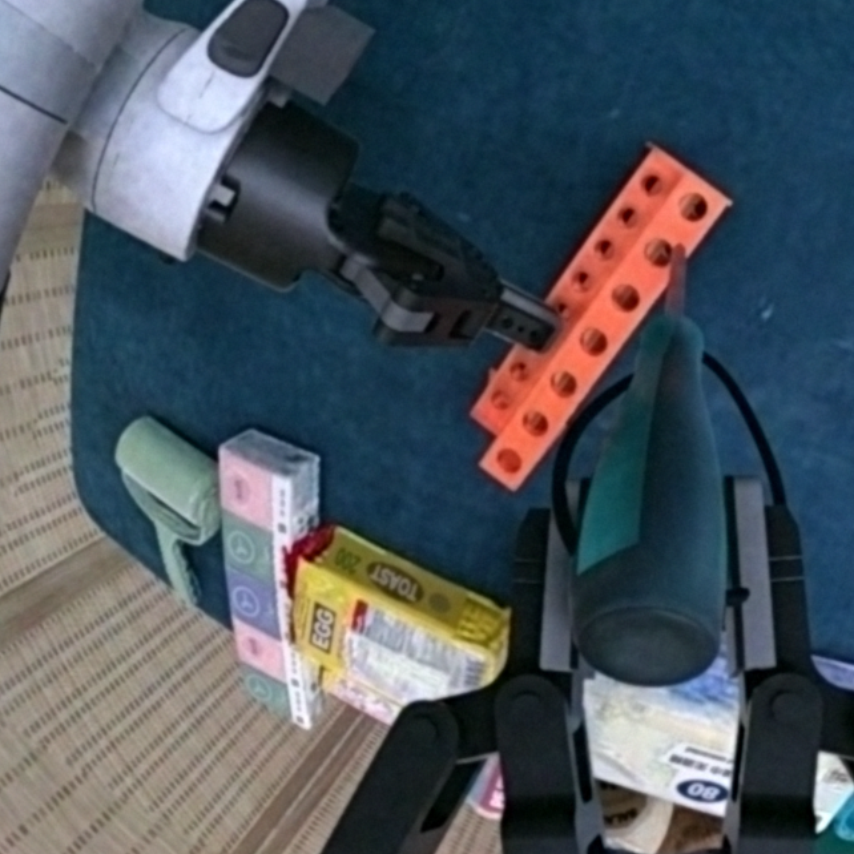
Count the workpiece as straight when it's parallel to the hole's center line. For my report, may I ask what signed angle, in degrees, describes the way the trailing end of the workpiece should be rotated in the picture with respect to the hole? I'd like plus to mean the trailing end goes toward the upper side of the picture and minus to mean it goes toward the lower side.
+14°
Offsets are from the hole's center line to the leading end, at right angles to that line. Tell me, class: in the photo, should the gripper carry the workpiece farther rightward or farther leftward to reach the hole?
It should carry it farther rightward.
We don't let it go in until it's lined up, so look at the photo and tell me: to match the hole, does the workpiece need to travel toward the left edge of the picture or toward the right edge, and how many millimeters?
Toward the right edge, 4.5 mm
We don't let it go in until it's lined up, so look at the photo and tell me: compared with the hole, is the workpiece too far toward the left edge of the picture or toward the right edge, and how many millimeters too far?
Toward the left edge, 4.5 mm
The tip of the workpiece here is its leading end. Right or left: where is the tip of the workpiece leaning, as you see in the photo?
left
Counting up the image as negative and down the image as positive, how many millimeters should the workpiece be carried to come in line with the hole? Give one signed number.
-15.6 mm
